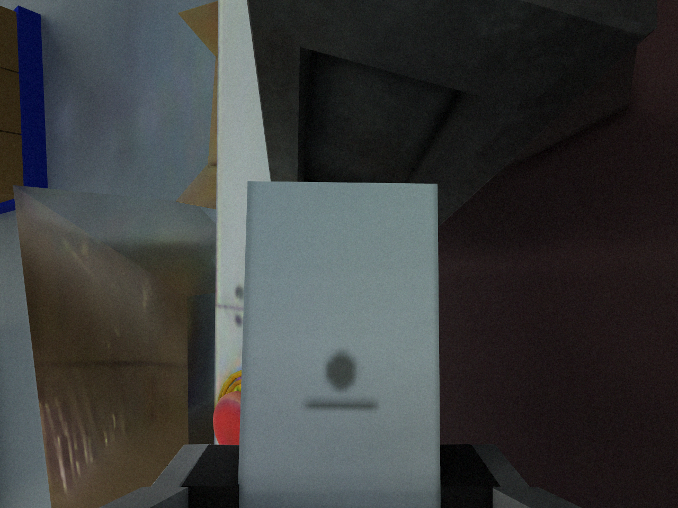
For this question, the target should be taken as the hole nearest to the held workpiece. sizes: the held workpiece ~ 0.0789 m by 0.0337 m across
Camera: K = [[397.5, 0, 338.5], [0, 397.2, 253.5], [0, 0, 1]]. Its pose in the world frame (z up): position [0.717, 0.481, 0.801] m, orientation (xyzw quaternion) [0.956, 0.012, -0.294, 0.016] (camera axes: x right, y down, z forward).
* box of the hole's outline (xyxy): [296, 46, 481, 228]
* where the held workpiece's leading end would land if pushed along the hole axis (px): (353, 164)
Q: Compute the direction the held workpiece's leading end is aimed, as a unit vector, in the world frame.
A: [-0.07, 0.99, -0.10]
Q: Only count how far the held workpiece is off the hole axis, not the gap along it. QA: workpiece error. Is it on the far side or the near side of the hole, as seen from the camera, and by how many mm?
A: Near side, 2 mm
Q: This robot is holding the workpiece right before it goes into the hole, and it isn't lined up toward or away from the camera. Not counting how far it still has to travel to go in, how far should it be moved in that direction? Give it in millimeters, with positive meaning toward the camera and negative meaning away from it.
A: -2 mm
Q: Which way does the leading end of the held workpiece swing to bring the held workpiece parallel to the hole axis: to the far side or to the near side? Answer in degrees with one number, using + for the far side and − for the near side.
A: 11
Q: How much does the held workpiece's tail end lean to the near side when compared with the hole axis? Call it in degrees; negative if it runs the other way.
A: -11
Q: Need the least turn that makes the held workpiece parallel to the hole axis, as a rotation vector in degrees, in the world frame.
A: [-16, -2, -4]
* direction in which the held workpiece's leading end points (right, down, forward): [0.01, -1.00, 0.08]
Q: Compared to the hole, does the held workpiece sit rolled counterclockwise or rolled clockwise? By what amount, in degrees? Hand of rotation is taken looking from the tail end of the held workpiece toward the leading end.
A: counterclockwise, 5°
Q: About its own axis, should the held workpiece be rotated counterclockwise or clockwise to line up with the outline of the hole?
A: clockwise
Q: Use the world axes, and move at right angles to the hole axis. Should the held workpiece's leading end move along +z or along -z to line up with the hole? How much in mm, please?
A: -z, 2 mm
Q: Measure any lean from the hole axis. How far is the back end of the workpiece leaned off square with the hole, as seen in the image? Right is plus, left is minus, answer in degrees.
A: 13°
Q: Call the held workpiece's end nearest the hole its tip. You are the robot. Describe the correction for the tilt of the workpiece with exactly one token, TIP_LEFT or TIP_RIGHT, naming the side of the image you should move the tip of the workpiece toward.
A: TIP_RIGHT
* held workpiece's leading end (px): (340, 219)
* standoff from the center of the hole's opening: 18 mm
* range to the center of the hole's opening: 11.9 cm
